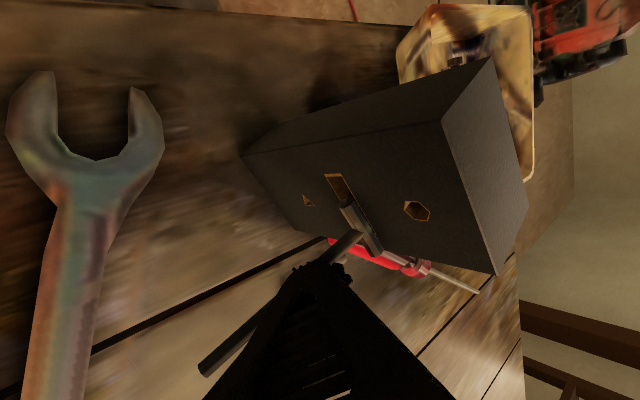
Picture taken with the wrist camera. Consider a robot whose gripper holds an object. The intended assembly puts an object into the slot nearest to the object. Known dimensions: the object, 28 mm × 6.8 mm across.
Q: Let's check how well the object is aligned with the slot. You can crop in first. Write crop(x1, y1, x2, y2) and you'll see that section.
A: crop(130, 10, 520, 400)
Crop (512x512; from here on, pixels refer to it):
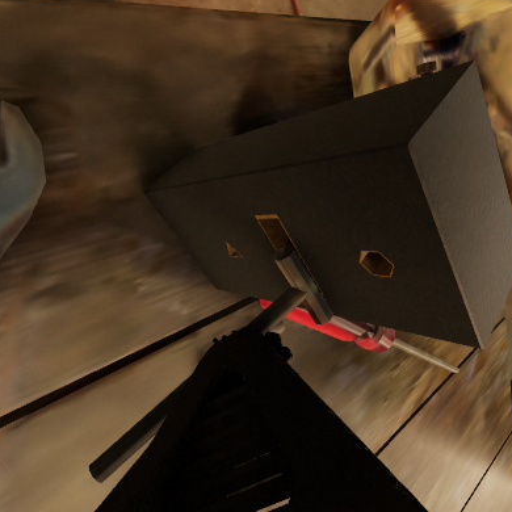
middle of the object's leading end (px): (312, 279)
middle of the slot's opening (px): (290, 256)
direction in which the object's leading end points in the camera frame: [0.75, -0.63, 0.20]
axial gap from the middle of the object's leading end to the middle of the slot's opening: 1.5 mm
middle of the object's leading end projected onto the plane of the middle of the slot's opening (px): (315, 276)
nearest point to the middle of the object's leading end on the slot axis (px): (287, 260)
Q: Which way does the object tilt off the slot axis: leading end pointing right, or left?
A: right
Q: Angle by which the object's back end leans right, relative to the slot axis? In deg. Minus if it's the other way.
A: -9
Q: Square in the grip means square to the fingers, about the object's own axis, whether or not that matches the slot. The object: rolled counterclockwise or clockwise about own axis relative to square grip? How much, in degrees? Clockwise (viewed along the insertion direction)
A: 0°
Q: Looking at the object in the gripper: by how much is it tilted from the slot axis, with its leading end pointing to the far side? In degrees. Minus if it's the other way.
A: -13
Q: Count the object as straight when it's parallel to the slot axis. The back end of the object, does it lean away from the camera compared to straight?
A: Yes
